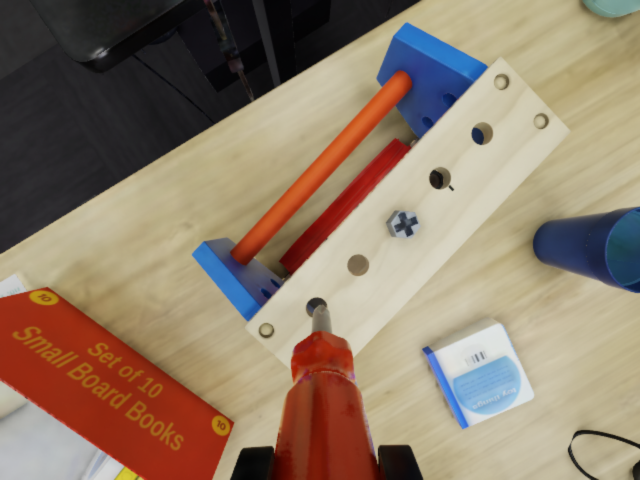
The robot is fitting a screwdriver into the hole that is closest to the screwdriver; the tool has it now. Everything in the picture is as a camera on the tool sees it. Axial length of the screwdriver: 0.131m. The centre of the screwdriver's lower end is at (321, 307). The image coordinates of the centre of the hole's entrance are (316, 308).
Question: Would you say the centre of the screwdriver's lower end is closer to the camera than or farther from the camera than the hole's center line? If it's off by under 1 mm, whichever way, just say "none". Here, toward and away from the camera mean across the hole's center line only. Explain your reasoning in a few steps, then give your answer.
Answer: Leading end at (321, 307), hole at (316, 308)
Gap along the axis ≈ 17.6 mm
Pushed straight in, it lands at (320, 299)
Its miss has a component of 8.6 px closer to the camera
Scale that way ≈ 1.45 px/mm
Offset = 8.6 / 1.45 = 5.9 mm
So: closer

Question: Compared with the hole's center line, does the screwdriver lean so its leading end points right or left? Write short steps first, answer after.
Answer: Leading end at (321, 307)
50 mm back along its center line: (322, 355)
If it were straight, that would be at (325, 347)
The difference has a component of 3.2 px left
At about 2.42 px/mm, that's 3.2 / 2.42 = 1.3 mm
Its rear end leans asin(1.3 / 50) = 1° that way, so its leading end points right
So: right

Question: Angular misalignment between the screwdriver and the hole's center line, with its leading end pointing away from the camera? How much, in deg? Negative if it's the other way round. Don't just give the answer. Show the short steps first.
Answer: If it were straight, the screwdriver would be seen about 19° from end-on
It's seen about 22° from end-on
Its rear end leans 22 - 19 = 3° farther from the camera, so its leading end points closer to the camera
So: -3
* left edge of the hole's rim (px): (306, 309)
